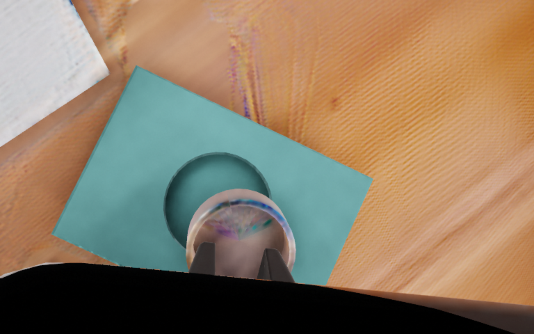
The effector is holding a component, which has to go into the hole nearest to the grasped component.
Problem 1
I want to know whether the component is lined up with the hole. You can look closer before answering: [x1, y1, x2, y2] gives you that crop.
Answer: [80, 74, 340, 334]
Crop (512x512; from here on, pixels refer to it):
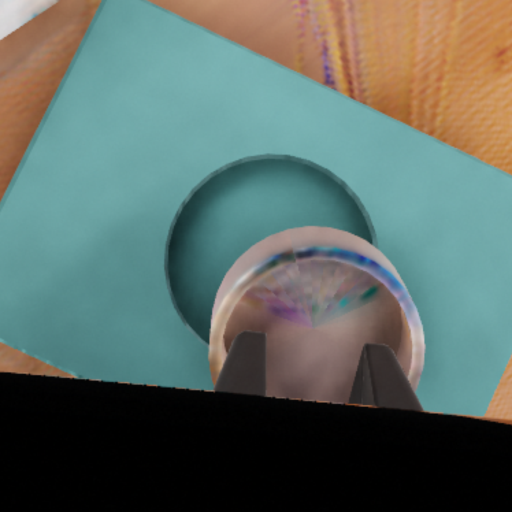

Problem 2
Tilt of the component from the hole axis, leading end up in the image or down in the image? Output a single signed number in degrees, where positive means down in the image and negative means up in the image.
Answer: -14

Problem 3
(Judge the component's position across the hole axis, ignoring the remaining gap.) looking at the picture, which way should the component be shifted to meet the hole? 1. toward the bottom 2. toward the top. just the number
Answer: 2

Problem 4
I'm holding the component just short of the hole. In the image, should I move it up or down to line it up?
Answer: up
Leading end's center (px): [312, 324]
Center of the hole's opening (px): [272, 260]
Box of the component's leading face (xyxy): [212, 226, 410, 419]
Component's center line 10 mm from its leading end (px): [316, 346]
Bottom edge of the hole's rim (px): [272, 369]
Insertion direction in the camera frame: [-0.09, 0.07, 0.99]
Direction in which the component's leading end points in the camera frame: [-0.10, -0.17, 0.98]
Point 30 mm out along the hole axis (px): [276, 258]

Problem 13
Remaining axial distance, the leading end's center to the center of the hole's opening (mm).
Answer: Unclear when looking along the axis: probably 3 to 22 mm. A side view would settle it.
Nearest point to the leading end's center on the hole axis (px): [275, 259]
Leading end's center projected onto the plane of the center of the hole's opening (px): [306, 319]
